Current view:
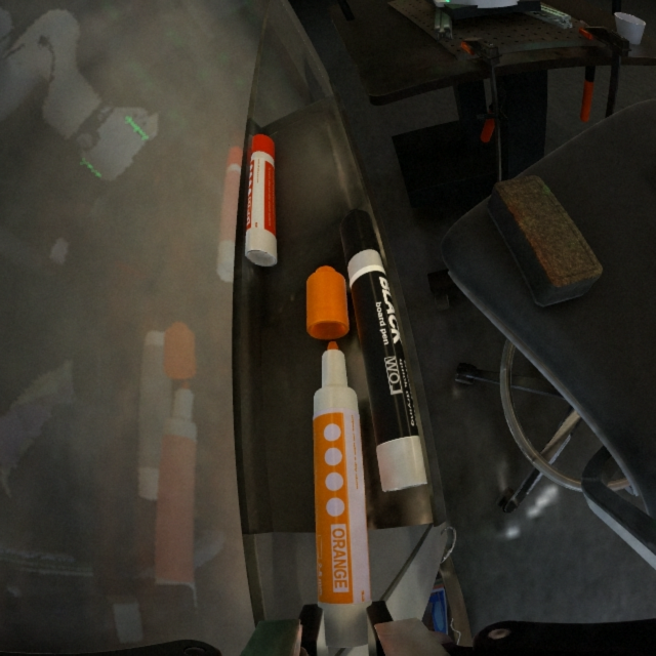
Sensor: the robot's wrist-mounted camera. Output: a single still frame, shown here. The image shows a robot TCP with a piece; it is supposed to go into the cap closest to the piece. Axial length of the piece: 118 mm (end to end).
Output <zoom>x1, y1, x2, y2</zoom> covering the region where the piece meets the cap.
<zoom>260, 290, 400, 430</zoom>
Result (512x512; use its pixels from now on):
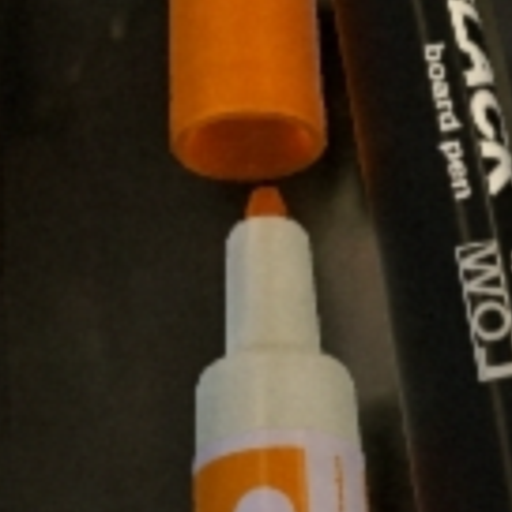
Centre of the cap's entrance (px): (248, 147)
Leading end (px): (265, 190)
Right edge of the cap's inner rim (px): (309, 145)
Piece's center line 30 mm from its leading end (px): (272, 423)
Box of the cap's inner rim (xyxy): [188, 118, 309, 174]
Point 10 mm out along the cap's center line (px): (250, 226)
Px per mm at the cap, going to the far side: 4.0
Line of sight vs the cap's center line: 62.4°
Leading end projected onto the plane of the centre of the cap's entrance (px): (264, 166)
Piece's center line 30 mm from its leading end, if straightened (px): (273, 439)

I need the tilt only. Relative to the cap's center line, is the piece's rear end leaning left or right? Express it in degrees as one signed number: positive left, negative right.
0.0

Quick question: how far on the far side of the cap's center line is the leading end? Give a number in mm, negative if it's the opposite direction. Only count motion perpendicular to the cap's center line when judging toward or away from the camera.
5

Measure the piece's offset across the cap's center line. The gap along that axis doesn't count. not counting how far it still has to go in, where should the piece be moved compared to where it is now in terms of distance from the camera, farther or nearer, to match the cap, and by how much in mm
nearer, 5 mm

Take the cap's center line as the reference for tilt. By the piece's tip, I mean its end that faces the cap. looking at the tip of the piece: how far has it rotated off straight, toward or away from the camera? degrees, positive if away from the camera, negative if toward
+10.3°
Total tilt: 10.3°
